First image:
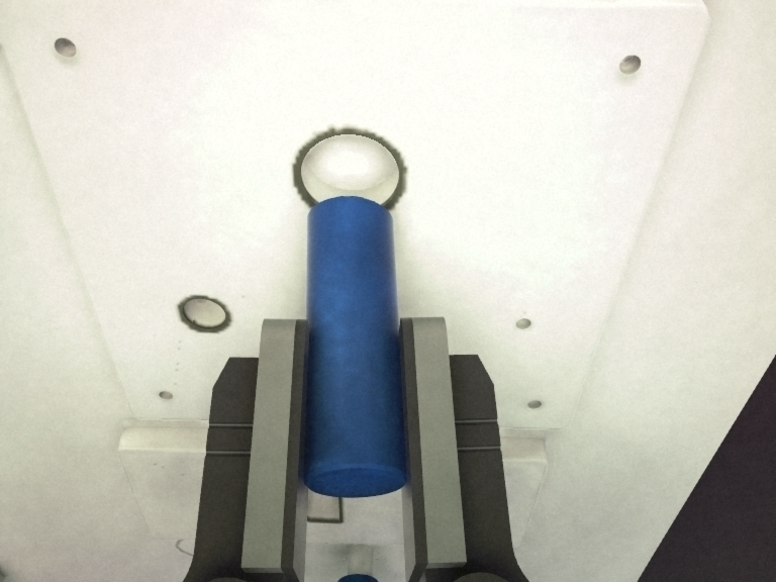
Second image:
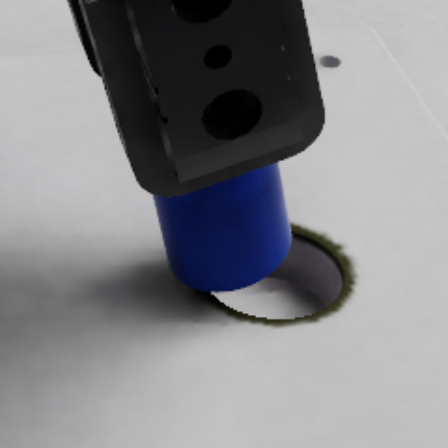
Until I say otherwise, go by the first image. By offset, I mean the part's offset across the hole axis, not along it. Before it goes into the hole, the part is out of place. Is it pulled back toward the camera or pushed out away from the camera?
Pushed out
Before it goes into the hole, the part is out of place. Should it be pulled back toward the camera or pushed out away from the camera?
Pulled back
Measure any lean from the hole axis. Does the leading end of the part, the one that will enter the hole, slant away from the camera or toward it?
toward
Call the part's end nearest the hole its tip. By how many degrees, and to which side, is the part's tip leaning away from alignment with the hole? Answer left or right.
4 degrees, left
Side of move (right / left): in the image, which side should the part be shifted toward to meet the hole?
Left
